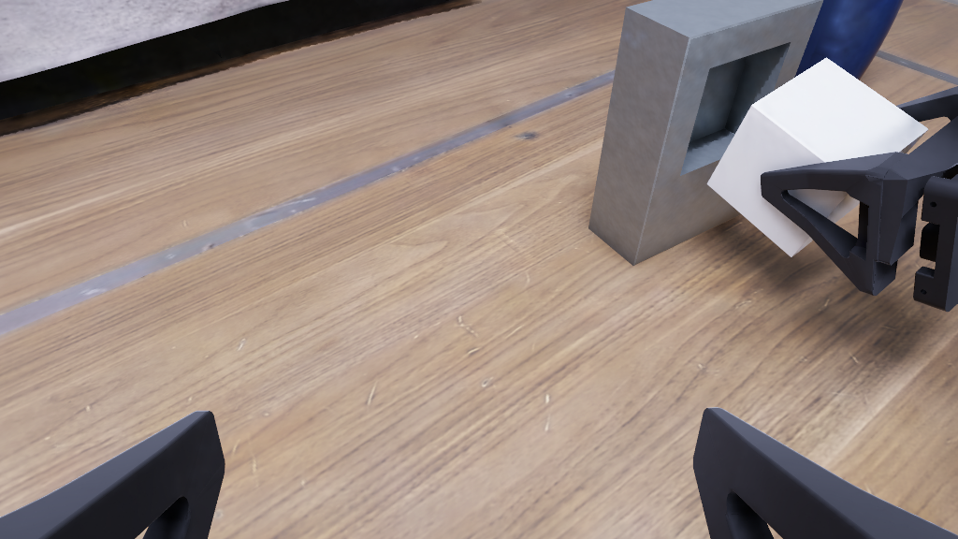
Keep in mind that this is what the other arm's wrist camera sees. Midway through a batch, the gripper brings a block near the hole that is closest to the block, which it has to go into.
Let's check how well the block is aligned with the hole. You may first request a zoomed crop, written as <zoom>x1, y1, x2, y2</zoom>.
<zoom>590, 0, 870, 280</zoom>
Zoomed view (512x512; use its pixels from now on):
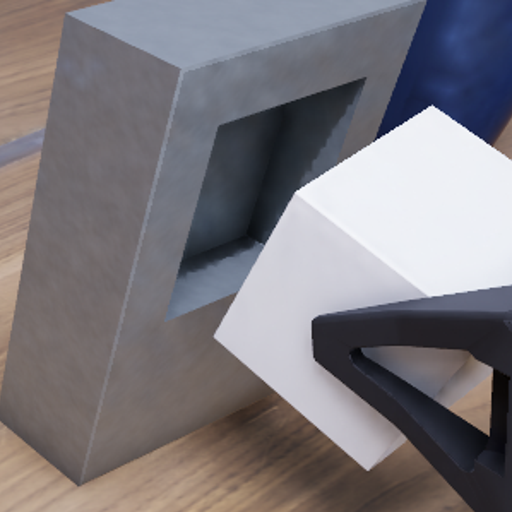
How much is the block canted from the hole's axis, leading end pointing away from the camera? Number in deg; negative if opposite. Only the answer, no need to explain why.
-12
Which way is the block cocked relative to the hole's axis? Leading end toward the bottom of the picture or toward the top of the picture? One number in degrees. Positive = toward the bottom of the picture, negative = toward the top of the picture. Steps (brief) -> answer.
Leading end at (317, 226)
30 mm back along its center line: (393, 286)
If it were straight, that would be at (398, 270)
The difference has a component of 16.7 px toward the bottom of the picture
At about 3.59 px/mm, that's 16.7 / 3.59 = 4.7 mm
Its back end leans asin(4.7 / 30) = 9° that way, so its leading end points toward the top of the picture
Answer: -9
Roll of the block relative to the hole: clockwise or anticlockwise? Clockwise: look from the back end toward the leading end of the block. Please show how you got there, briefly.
Across its leading end, its midline runs from (275, 294) to (365, 146)
Matched to the hole, that would run from (267, 299) to (374, 141)
So it's rolled about 8° anticlockwise
Answer: anticlockwise
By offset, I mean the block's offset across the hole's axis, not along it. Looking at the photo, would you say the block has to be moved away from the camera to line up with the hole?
Yes
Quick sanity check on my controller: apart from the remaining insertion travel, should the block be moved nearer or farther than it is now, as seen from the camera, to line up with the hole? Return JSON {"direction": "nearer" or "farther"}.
{"direction": "farther"}
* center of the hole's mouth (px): (263, 202)
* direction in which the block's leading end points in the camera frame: [-0.60, -0.70, 0.38]
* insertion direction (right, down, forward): [-0.54, -0.58, 0.61]
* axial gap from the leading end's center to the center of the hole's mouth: 23.6 mm
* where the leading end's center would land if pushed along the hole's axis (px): (258, 194)
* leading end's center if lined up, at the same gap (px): (321, 234)
